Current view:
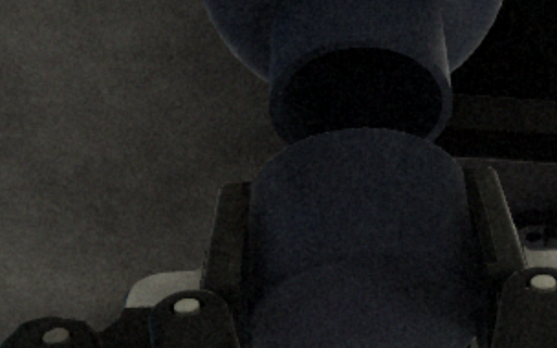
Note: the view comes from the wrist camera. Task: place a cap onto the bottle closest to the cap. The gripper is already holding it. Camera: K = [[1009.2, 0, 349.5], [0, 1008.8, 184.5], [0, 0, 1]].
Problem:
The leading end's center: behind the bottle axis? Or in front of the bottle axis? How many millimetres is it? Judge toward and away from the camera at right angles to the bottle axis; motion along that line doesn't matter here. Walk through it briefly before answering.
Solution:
Leading end at (358, 199), bottle at (361, 108)
Gap along the axis ≈ 17.8 mm
Pushed straight on, it lands at (354, 131)
Its miss has a component of 23.1 px away from the viewer
Scale that way ≈ 3.44 px/mm
Offset = 23.1 / 3.44 = 6.7 mm
Answer: 6.7 mm behind
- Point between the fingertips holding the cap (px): (358, 215)
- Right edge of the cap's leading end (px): (468, 192)
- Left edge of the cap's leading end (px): (248, 206)
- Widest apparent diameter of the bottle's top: 184 px
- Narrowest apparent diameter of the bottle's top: 129 px
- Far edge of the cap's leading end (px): (361, 262)
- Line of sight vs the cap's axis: 52 degrees
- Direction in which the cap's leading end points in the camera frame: [-0.05, -0.77, 0.63]
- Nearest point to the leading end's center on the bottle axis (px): (364, 176)
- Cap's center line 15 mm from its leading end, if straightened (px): (361, 263)
